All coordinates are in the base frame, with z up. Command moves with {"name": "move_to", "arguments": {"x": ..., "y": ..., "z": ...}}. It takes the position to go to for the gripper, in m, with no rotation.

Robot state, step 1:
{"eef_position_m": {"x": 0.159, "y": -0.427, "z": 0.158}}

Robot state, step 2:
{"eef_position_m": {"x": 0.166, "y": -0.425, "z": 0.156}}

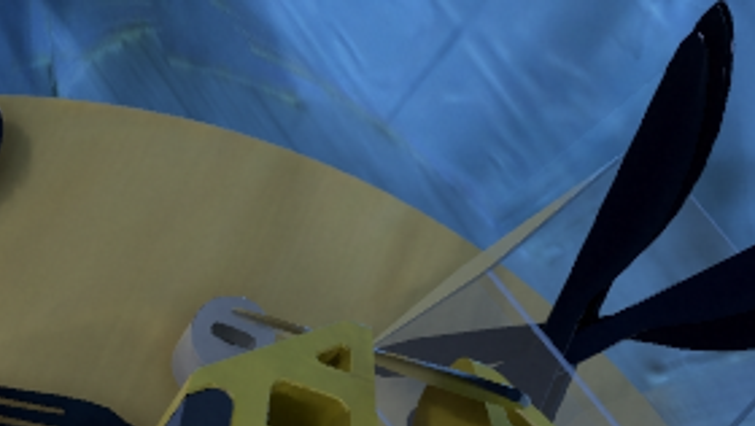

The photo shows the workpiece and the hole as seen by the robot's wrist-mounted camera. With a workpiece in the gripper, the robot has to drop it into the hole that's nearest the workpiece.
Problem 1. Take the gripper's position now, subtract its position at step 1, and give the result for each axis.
{"x": 0.007, "y": 0.002, "z": -0.002}
